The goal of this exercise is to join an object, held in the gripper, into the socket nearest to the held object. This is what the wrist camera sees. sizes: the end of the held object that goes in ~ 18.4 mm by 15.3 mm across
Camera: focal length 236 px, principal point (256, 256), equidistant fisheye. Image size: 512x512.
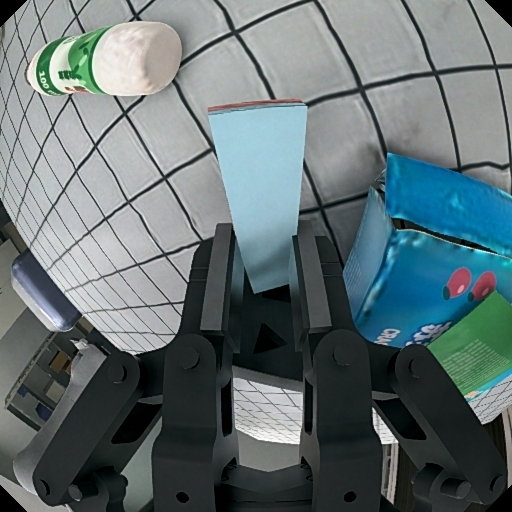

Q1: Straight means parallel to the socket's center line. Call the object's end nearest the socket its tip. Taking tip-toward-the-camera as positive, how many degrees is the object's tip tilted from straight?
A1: -11.9 degrees
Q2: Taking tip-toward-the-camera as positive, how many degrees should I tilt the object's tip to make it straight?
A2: 11.9 degrees
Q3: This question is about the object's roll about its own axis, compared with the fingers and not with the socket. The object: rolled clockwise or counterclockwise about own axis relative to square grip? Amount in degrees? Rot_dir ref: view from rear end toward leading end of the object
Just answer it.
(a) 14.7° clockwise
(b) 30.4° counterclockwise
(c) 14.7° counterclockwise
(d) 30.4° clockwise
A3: c
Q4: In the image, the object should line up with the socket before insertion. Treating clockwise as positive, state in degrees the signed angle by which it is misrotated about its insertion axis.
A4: -29.9°
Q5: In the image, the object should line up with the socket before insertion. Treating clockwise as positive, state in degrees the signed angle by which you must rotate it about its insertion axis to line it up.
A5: +29.9°
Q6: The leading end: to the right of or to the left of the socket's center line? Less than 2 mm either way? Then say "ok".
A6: left
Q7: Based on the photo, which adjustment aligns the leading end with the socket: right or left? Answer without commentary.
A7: right
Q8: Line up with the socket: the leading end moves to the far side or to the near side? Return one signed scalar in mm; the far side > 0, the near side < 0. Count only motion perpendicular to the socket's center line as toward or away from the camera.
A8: -3.4
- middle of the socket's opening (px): (282, 284)
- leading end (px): (267, 272)
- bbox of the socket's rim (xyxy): [255, 265, 306, 304]
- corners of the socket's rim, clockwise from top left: (265, 265), (306, 272), (300, 304), (255, 295)
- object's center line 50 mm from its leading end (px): (264, 196)
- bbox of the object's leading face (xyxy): [243, 252, 292, 294]
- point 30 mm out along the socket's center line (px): (285, 237)
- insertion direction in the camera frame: [0.05, 0.62, 0.78]
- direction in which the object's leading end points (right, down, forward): [0.06, 0.44, 0.89]
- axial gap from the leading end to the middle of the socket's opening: 3.6 mm
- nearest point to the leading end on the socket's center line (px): (282, 279)
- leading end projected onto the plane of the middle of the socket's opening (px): (267, 277)
